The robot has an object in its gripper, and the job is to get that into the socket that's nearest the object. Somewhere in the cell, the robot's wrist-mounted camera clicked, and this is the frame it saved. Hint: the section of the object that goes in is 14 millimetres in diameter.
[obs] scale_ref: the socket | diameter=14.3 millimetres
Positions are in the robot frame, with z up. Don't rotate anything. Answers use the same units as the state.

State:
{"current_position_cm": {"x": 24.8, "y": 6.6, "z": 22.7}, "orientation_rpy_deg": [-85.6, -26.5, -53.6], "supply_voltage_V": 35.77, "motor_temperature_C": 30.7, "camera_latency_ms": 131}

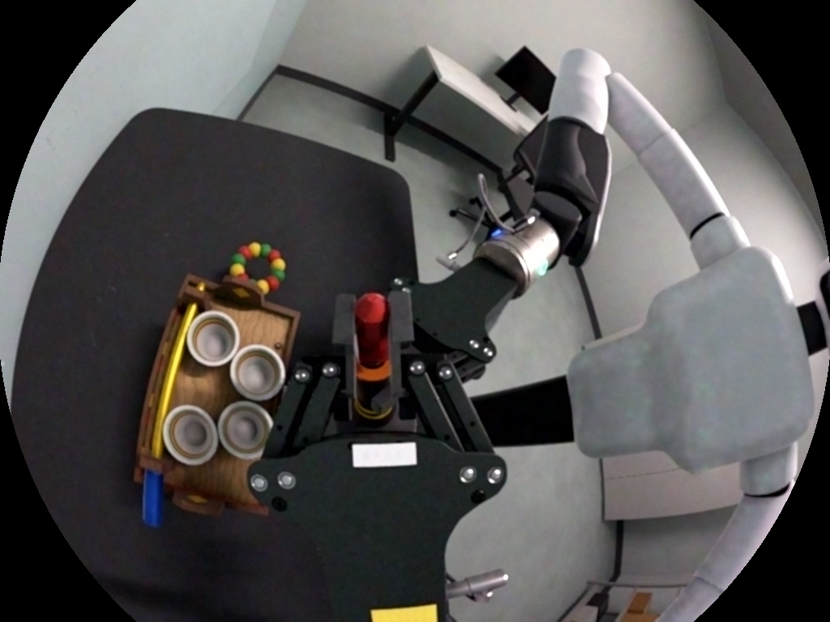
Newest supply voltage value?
35.77 V
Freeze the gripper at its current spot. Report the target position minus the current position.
{"x": 0.0, "y": 0.0, "z": 0.0}
